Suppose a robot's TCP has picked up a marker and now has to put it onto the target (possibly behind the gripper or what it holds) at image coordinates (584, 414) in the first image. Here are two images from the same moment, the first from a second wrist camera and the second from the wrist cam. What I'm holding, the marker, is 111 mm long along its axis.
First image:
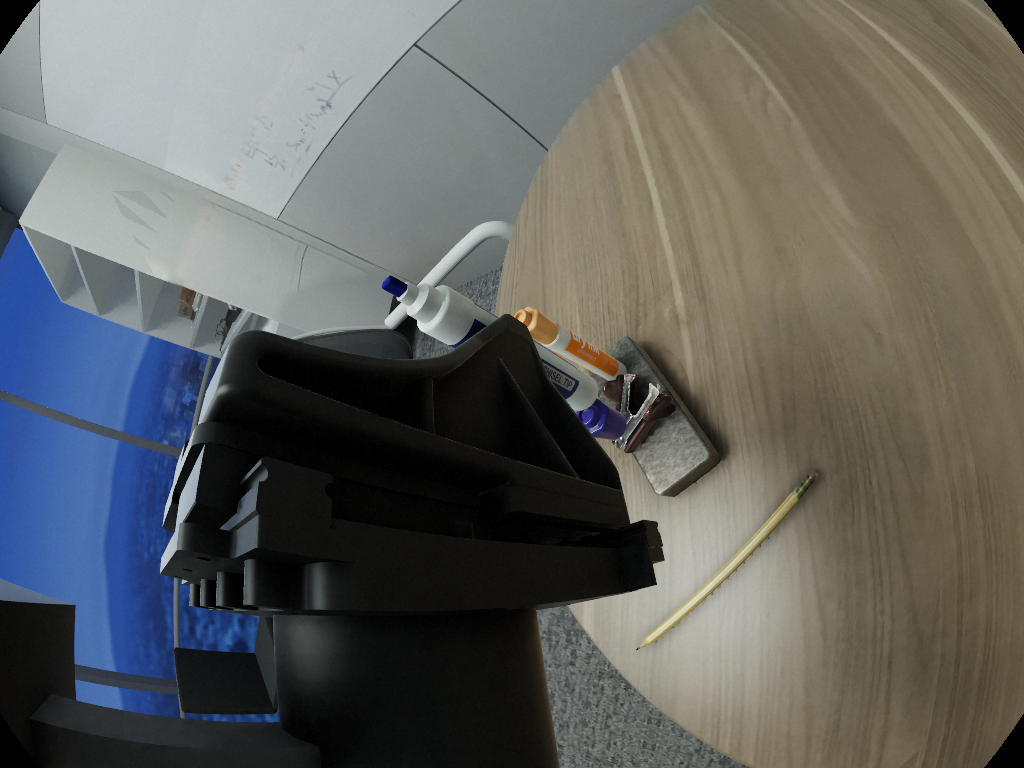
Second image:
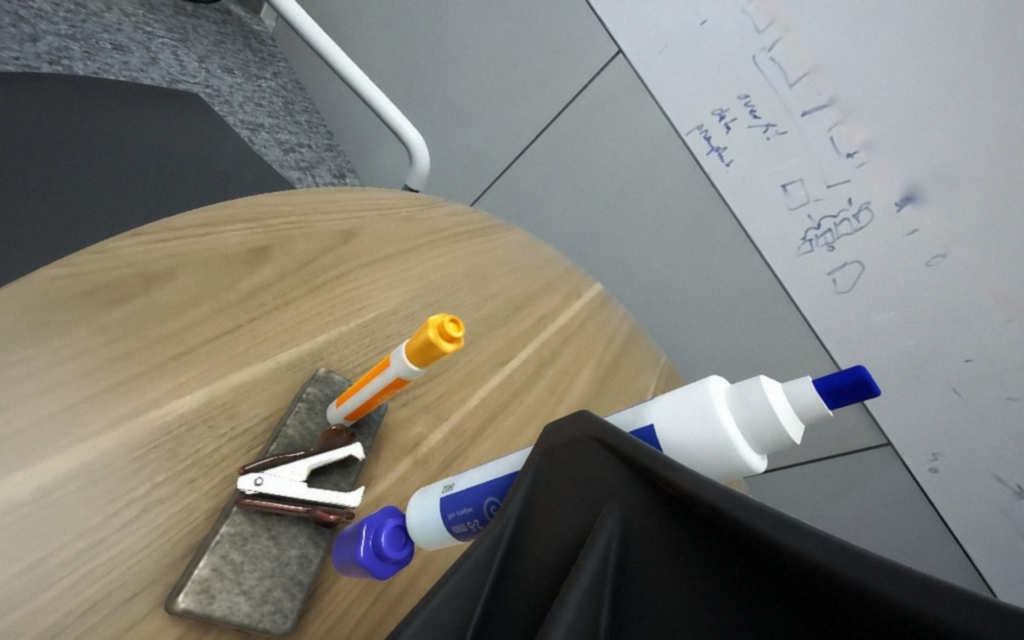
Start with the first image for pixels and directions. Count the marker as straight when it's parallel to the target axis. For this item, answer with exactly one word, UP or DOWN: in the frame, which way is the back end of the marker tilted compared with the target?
UP

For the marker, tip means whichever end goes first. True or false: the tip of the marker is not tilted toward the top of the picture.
True

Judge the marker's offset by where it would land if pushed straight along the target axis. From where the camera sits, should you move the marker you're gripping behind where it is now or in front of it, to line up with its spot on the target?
In front

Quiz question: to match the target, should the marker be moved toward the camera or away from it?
Toward it

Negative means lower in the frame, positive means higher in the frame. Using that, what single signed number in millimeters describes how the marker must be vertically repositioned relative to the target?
-9.0 mm

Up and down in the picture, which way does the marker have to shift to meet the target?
Down
